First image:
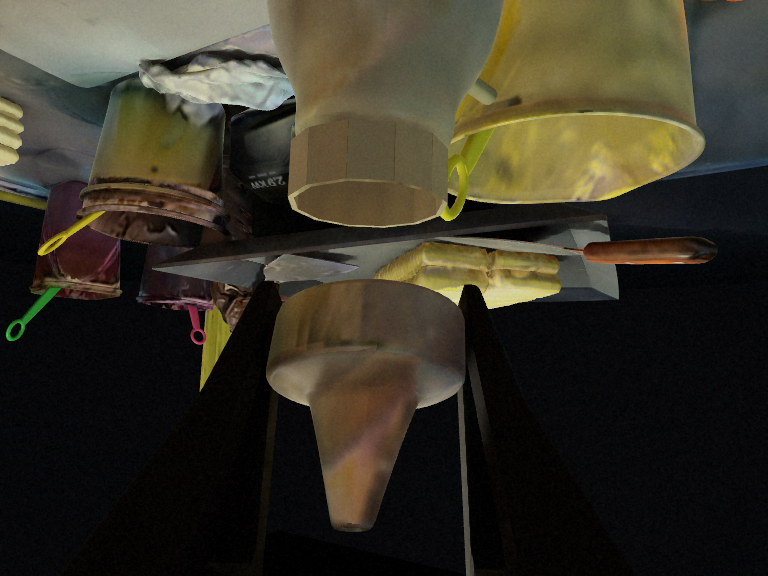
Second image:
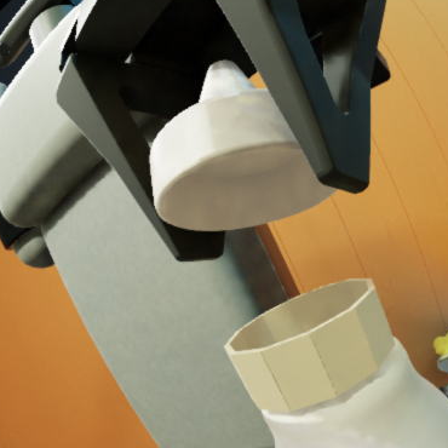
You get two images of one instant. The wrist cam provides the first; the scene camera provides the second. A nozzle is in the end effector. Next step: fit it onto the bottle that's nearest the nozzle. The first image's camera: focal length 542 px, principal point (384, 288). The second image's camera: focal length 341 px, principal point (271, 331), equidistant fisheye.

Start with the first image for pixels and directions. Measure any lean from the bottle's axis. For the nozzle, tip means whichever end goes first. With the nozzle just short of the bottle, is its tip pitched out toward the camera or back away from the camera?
Back away from the camera

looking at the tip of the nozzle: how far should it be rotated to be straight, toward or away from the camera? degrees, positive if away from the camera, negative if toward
-22.4°

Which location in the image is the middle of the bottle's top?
(367, 206)

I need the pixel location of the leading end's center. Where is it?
(370, 320)

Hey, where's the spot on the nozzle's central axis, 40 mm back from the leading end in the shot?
(366, 497)

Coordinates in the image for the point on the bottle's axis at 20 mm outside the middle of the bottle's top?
(365, 286)

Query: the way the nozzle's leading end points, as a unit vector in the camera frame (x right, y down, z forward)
[0.01, -0.85, 0.52]

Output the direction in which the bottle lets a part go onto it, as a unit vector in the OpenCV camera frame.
[0.03, -0.99, 0.15]

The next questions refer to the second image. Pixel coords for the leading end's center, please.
(251, 200)

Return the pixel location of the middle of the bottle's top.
(298, 312)

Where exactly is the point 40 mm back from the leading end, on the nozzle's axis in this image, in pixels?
(230, 76)

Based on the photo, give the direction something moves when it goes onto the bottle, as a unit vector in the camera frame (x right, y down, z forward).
[0.42, 0.87, 0.24]

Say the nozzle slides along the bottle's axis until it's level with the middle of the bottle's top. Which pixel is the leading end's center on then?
(303, 310)

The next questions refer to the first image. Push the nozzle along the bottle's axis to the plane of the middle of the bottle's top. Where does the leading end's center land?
(374, 206)
